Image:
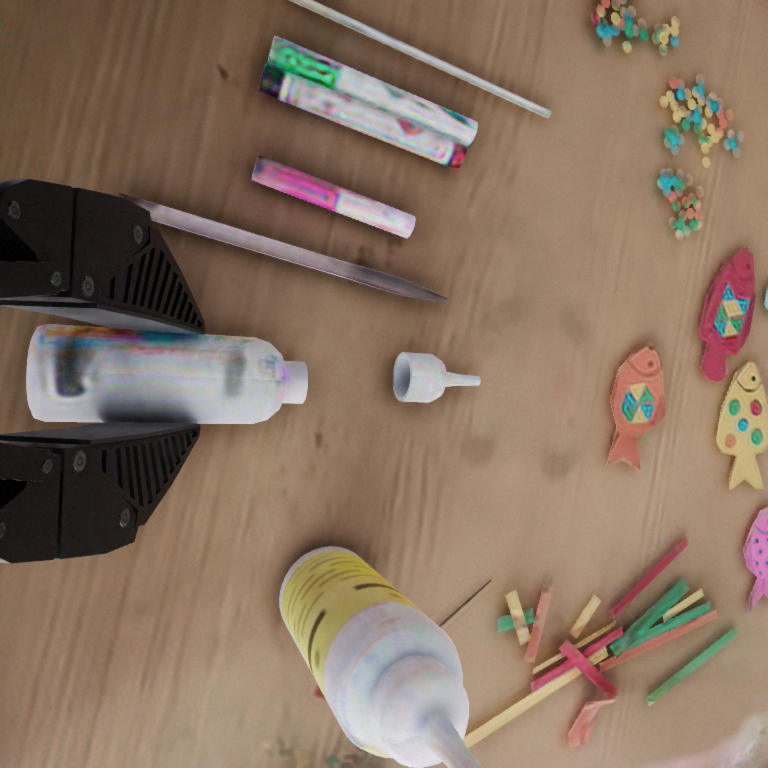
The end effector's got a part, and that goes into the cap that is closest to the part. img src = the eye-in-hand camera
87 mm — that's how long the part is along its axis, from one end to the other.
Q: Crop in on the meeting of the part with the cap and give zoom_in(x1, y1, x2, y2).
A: zoom_in(150, 240, 470, 560)
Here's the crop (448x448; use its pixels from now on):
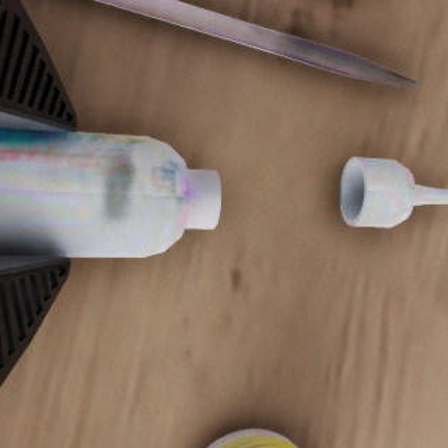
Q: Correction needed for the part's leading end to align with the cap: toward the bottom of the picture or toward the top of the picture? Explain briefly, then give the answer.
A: Leading end at [213, 199], cap at [352, 191]
Gap along the axis ≈ 41.4 mm
Pushed straight in, it lands at [357, 206]
Its miss has a component of 15.3 px toward the bottom of the picture
Scale that way ≈ 3.52 px/mm
Offset = 15.3 / 3.52 = 4.3 mm
Final answer: Up
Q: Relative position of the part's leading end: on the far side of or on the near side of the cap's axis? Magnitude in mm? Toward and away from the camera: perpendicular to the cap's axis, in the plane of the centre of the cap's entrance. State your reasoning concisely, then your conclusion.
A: Leading end at [213, 199], cap at [352, 191]
Gap along the axis ≈ 41.4 mm
Pushed straight in, it lands at [357, 206]
Its miss has a component of 5.7 px to the near side
Scale that way ≈ 1.39 px/mm
Offset = 5.7 / 1.39 = 4.1 mm
Final answer: 4.1 mm to the near side
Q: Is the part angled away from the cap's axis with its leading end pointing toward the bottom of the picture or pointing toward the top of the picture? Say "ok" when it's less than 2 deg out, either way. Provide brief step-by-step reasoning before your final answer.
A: Leading end at [213, 199]
50 mm back along its center line: [10, 191]
If it were straight, that would be at [10, 189]
The difference has a component of 2.3 px toward the bottom of the picture
At about 4.14 px/mm, that's 2.3 / 4.14 = 0.6 mm
Its back end leans asin(0.6 / 50) = 1° that way, so its leading end points toward the top of the picture
Final answer: ok
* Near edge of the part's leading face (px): [221, 200]
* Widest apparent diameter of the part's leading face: 59 px
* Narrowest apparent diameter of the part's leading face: 15 px
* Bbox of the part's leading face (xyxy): [206, 170, 221, 229]
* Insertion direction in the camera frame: [0.93, 0.05, 0.36]
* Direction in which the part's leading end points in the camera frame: [0.92, 0.04, 0.38]
